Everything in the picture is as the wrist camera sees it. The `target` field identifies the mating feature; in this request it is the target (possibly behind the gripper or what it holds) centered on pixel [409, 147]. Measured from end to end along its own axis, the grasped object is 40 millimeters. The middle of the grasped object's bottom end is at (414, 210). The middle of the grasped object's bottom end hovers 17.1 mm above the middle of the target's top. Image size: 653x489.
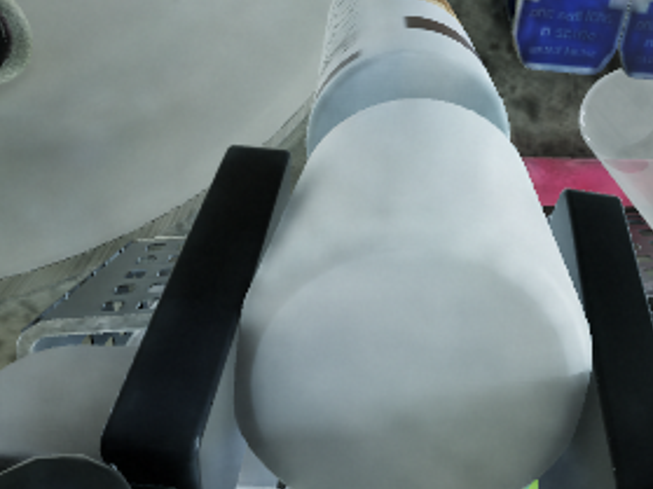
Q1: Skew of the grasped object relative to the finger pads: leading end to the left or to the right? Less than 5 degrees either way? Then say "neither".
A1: neither
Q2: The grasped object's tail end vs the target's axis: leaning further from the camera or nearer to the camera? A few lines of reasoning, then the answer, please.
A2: Leading end at (414, 210)
30 mm back along its center line: (411, 328)
If it were straight, that would be at (434, 354)
The difference has a component of 26.6 px nearer to the camera
At about 7.44 px/mm, that's 26.6 / 7.44 = 3.6 mm
Its tail end leans asin(3.6 / 30) = 7° that way, so its leading end points further from the camera
So: nearer
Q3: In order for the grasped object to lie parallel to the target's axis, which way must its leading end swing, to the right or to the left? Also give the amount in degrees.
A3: 4 degrees left
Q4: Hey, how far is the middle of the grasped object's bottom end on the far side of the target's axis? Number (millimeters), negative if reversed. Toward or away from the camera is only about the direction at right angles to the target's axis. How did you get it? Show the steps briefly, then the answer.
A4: Leading end at (414, 210), target at (409, 147)
Gap along the axis ≈ 17.1 mm
Pushed straight on, it lands at (407, 159)
Its miss has a component of 11.1 px further from the camera
Scale that way ≈ 5.3 px/mm
Offset = 11.1 / 5.3 = 2.1 mm
So: +2.1
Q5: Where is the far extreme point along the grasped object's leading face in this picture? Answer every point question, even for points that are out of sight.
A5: (428, 312)
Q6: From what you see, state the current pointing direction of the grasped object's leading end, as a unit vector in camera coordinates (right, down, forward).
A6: [-0.02, -0.31, 0.95]
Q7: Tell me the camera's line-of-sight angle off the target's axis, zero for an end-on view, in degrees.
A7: 25
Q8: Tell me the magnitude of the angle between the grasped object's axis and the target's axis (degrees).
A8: 8
